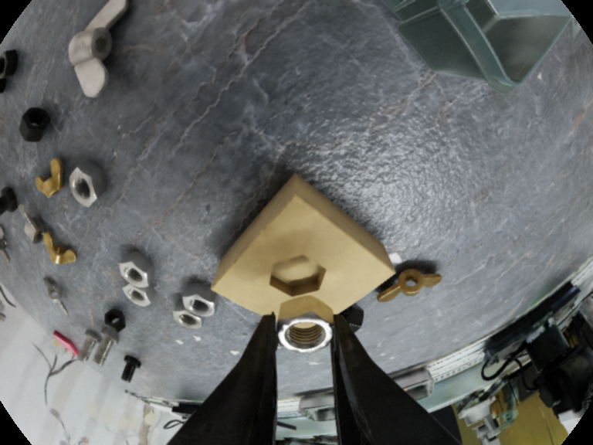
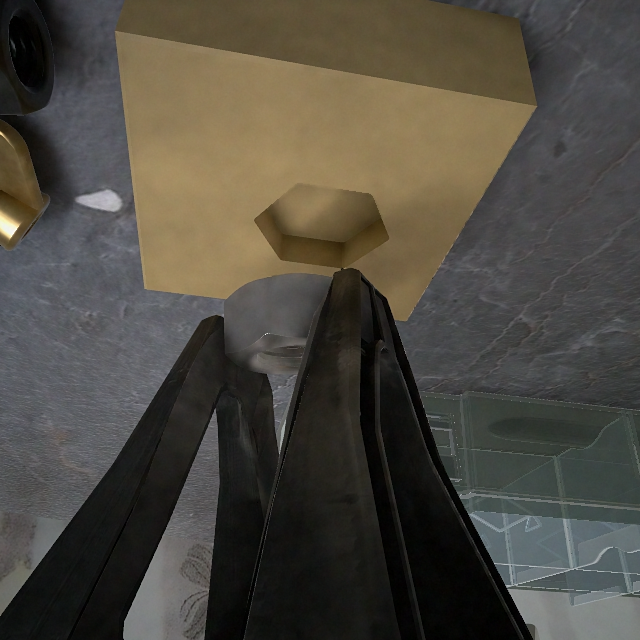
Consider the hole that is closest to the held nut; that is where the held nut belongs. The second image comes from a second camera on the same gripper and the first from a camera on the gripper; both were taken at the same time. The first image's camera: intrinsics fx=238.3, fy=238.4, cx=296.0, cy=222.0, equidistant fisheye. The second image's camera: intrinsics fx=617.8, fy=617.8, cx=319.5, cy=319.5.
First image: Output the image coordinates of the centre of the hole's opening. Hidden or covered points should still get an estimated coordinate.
(297, 277)
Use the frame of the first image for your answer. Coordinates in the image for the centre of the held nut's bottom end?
(304, 315)
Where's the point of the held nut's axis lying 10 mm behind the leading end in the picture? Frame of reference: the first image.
(304, 331)
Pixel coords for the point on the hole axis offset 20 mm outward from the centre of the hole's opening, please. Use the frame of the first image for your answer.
(297, 309)
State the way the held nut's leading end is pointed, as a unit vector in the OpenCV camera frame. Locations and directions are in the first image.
[-0.01, -0.34, 0.94]
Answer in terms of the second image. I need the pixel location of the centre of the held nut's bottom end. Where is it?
(292, 296)
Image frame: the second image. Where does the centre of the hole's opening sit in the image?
(322, 229)
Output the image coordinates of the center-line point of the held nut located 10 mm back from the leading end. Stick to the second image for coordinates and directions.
(295, 344)
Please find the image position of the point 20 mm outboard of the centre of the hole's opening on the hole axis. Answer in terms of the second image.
(319, 307)
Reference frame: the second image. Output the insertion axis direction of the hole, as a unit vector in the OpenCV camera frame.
[0.03, -0.86, 0.51]
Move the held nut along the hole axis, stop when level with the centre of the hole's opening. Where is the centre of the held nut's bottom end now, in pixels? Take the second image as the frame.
(297, 219)
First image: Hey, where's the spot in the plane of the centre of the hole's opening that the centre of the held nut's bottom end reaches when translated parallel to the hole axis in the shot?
(303, 285)
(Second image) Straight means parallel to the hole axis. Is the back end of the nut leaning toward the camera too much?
No
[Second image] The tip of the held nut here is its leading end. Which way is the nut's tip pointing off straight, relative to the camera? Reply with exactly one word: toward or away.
toward
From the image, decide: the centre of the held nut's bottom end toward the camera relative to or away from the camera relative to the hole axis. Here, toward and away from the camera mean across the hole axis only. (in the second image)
Toward
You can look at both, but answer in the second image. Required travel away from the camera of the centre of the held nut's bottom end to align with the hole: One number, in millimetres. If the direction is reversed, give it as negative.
3.1
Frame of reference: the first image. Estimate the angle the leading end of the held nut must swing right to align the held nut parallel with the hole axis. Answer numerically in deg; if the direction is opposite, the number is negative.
0
